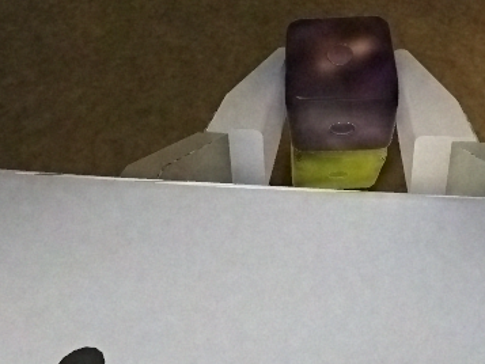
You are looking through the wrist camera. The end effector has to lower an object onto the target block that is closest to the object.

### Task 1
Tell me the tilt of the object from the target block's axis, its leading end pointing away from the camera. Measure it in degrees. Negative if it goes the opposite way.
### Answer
-2
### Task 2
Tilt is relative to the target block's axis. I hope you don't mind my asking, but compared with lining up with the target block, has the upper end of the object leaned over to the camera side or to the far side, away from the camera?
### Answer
Far side
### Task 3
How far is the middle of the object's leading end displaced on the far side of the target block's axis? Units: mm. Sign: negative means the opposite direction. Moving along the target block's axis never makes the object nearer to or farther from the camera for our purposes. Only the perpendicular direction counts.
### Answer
0.1
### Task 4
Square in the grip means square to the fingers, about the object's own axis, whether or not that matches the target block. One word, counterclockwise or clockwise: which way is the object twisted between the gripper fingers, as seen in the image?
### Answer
counterclockwise
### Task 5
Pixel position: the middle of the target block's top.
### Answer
[337, 115]
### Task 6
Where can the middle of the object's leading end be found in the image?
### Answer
[338, 112]
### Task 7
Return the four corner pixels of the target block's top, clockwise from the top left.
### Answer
[292, 79], [374, 77], [386, 154], [295, 157]
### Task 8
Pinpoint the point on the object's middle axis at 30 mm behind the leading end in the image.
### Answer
[339, 64]
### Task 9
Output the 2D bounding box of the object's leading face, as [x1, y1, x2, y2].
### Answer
[293, 73, 389, 154]
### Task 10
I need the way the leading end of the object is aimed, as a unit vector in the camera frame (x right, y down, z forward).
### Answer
[0.05, 0.59, 0.80]
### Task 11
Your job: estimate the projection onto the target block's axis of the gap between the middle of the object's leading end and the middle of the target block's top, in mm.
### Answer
2.3 mm
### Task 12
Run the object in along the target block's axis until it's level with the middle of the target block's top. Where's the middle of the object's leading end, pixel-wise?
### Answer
[337, 114]
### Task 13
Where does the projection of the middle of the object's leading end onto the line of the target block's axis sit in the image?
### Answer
[337, 112]
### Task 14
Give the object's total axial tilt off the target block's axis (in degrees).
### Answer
5°
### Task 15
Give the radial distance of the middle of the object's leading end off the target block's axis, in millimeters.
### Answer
0.3 mm
